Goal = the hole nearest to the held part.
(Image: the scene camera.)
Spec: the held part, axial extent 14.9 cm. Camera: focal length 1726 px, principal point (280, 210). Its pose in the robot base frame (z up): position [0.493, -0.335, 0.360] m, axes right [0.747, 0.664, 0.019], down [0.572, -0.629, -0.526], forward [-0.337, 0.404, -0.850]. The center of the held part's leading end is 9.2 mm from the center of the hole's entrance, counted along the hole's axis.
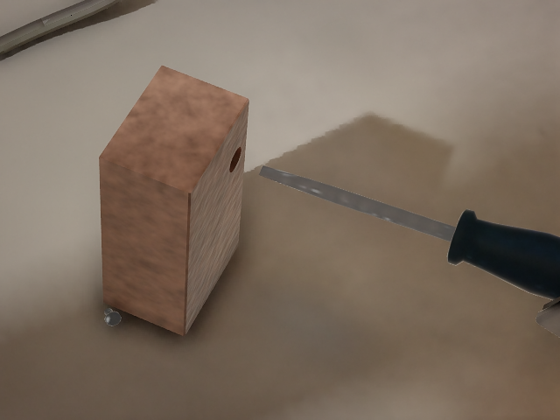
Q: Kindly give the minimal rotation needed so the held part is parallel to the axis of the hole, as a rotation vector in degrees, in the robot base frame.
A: [0, 0, -3]

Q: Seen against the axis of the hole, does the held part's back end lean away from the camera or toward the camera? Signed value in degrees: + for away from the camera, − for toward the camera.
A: 1

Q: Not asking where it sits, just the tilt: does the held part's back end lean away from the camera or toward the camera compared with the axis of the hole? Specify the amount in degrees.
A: away, 1°

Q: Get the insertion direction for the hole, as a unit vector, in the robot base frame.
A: [-0.96, -0.29, 0.00]

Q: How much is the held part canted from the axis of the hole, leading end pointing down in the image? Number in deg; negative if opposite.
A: 3

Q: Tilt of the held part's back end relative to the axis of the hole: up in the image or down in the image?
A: up

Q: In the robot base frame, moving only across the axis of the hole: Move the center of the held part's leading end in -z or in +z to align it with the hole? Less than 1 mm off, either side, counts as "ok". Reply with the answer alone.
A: ok

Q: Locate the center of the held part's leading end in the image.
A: (261, 170)

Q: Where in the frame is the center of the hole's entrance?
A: (235, 159)

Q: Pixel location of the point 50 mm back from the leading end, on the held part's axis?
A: (408, 219)

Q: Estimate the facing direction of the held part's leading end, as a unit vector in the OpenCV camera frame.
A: [-0.93, -0.32, 0.18]

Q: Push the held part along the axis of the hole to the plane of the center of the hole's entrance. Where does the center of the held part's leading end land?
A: (235, 160)

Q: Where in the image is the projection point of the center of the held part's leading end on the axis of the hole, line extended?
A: (261, 169)

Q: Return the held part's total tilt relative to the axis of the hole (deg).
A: 3°
